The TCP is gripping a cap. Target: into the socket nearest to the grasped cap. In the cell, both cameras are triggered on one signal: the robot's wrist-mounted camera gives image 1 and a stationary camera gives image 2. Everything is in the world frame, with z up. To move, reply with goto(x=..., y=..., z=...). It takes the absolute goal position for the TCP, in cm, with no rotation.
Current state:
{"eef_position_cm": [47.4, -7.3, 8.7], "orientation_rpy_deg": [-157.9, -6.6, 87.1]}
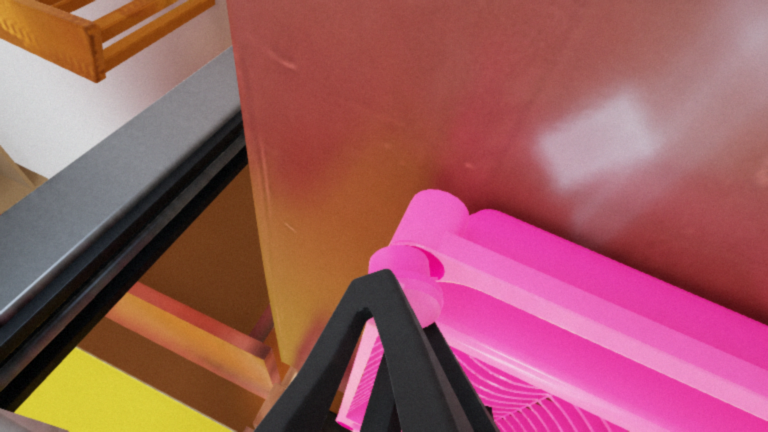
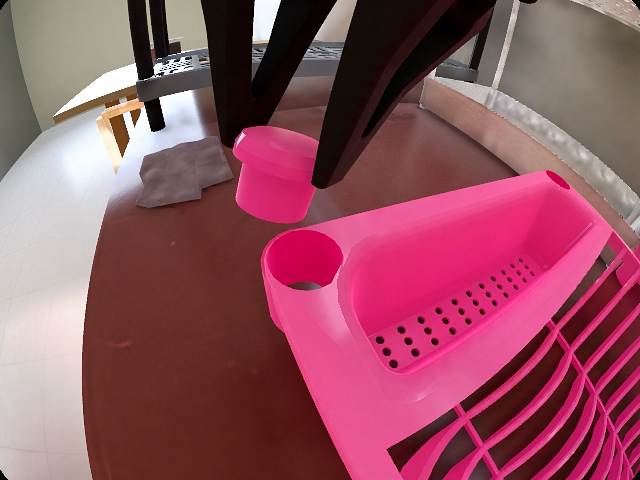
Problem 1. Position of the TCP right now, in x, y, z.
[47.4, -7.3, 8.7]
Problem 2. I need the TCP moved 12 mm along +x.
goto(x=48.6, y=-7.3, z=8.7)
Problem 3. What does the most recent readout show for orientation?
[-157.9, -6.6, 87.1]
